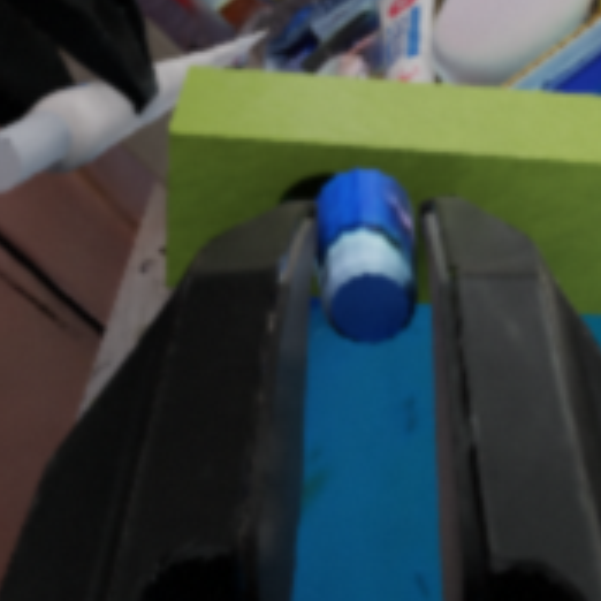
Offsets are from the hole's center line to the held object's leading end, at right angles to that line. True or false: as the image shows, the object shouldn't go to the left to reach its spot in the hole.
False
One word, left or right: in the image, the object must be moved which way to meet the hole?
left
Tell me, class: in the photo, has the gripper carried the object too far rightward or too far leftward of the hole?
It has carried it too far rightward.
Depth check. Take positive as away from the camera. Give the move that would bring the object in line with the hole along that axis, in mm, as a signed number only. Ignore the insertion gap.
+4.6
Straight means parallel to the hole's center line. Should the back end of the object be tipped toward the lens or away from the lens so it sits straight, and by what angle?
Away from the lens, 5°
